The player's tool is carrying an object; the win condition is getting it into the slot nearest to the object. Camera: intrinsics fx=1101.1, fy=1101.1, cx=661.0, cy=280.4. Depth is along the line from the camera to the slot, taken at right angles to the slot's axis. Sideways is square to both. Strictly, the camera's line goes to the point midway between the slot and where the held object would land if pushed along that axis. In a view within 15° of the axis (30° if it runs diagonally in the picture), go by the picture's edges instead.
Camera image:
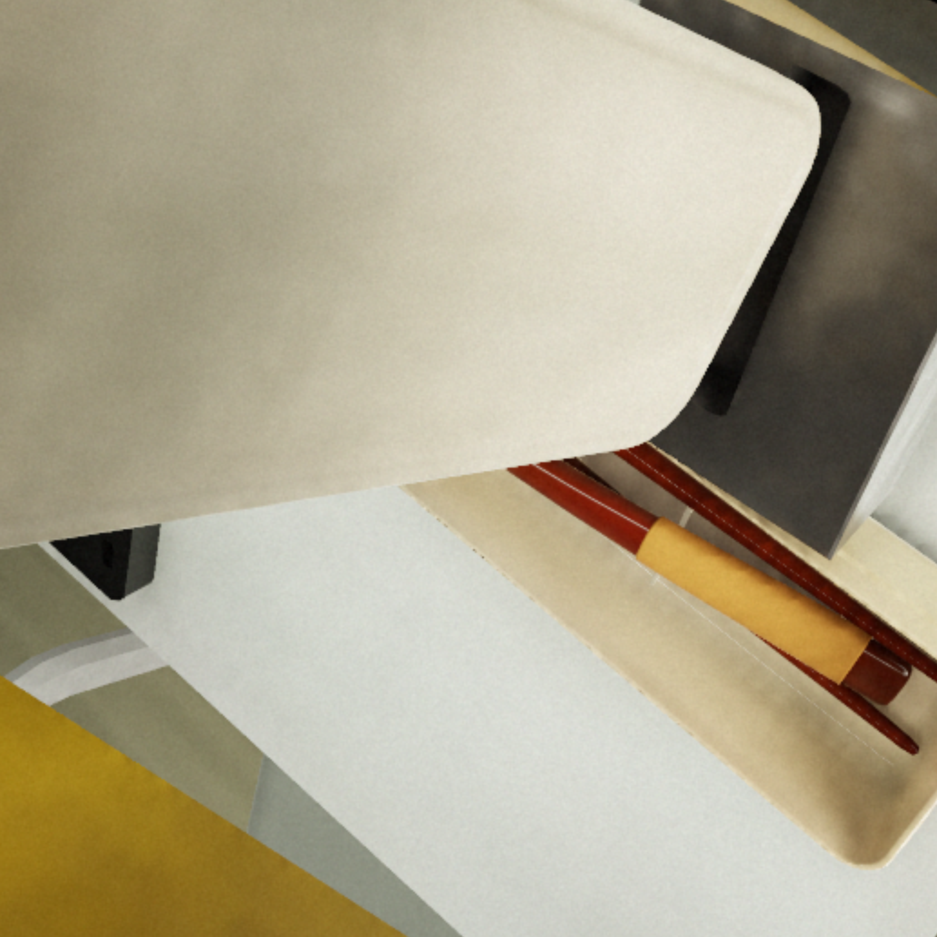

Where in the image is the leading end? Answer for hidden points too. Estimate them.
(735, 272)
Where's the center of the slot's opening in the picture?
(756, 253)
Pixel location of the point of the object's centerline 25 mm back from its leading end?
(641, 262)
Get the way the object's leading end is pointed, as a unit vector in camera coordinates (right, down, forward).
[0.52, 0.04, 0.85]
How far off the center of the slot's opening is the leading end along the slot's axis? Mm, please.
9.9 mm
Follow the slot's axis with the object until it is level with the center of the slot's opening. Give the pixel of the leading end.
(766, 256)
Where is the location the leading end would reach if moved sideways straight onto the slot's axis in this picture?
(724, 269)
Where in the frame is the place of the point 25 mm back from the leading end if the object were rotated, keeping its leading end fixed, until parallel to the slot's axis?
(640, 321)
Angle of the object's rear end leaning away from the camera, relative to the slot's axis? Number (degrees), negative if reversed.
-8
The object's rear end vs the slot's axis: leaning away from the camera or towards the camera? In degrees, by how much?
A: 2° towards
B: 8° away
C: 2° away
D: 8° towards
D
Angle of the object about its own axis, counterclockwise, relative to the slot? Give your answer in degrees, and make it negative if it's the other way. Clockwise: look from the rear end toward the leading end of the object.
-1
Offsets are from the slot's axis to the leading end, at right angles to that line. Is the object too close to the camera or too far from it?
Too close
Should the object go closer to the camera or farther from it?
Farther
